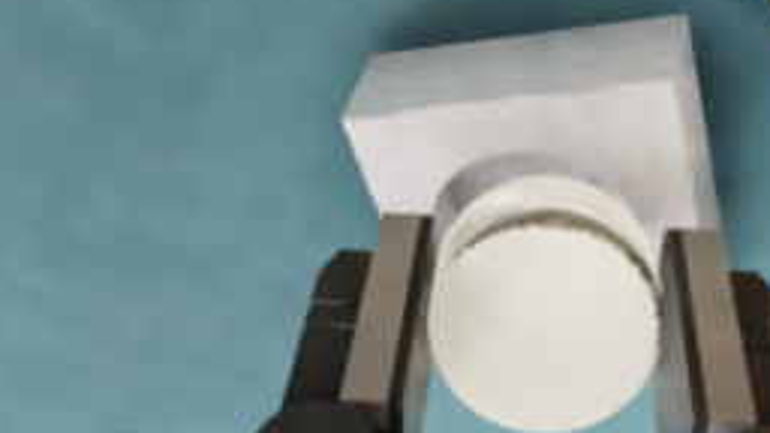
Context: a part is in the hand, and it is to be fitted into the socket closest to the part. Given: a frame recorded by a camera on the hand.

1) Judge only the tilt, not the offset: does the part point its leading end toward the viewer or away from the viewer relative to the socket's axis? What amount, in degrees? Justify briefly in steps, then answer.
Leading end at [545, 277]
10 mm back along its center line: [545, 305]
If it were straight, that would be at [532, 325]
The difference has a component of 19.4 px toward the viewer
At about 5.35 px/mm, that's 19.4 / 5.35 = 3.6 mm
Its rear end leans asin(3.6 / 10) = 21° that way, so its leading end points away from the viewer
Answer: Away, 21°
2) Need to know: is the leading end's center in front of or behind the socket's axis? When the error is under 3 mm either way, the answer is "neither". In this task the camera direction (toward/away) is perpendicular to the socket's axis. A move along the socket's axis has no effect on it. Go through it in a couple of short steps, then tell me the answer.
Leading end at [545, 277], socket at [535, 239]
Gap along the axis ≈ 17.5 mm
Pushed straight in, it lands at [564, 201]
Its miss has a component of 43.5 px toward the viewer
Scale that way ≈ 5.02 px/mm
Offset = 43.5 / 5.02 = 8.7 mm
Answer: In front
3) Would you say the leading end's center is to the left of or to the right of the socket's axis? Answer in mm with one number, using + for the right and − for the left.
2.7
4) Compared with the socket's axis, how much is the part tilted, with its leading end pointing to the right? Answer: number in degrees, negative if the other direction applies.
-5
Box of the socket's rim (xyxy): [432, 151, 642, 316]
